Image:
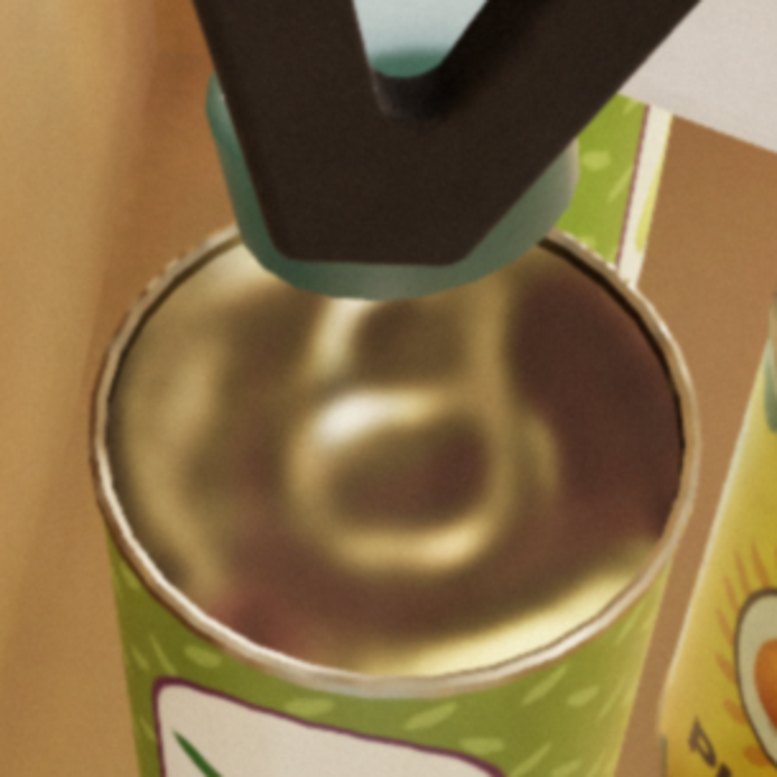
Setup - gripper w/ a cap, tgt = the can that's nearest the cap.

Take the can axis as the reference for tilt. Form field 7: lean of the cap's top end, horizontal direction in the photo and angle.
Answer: Left, 11.7°
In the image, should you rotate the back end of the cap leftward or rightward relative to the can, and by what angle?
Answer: Rightward, 11.7°
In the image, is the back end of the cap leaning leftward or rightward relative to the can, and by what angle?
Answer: Leftward, 11.7°
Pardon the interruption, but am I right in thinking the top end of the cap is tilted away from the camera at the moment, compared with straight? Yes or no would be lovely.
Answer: Yes
